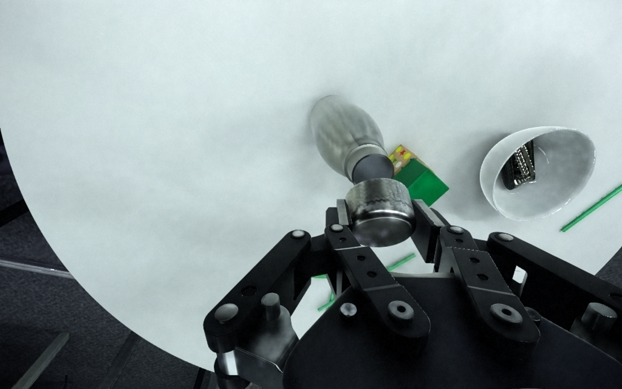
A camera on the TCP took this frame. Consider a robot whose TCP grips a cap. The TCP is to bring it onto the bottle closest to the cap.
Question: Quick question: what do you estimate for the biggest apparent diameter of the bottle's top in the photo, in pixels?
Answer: 45 px
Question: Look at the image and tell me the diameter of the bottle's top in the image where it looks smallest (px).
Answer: 38 px
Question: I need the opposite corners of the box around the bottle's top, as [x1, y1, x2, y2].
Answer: [351, 153, 394, 193]
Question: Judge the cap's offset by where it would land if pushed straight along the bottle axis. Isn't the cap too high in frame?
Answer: No
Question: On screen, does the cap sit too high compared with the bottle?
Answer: No
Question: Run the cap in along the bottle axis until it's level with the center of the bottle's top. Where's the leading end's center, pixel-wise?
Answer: (363, 178)
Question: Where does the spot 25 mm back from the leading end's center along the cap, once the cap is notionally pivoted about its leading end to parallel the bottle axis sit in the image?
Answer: (389, 218)
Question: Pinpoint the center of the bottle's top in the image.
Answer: (373, 174)
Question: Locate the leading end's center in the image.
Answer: (375, 197)
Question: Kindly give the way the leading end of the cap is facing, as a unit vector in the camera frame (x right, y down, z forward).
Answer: [0.03, -0.77, 0.64]
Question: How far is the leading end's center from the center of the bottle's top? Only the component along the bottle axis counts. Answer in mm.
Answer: 31.5 mm
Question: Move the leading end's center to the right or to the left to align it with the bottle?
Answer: right
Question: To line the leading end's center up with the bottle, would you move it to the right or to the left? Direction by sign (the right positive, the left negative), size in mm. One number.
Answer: 6.7
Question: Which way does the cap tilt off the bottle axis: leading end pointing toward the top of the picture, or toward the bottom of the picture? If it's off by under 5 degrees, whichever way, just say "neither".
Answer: up
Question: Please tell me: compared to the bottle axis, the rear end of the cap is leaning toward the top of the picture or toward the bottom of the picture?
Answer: down
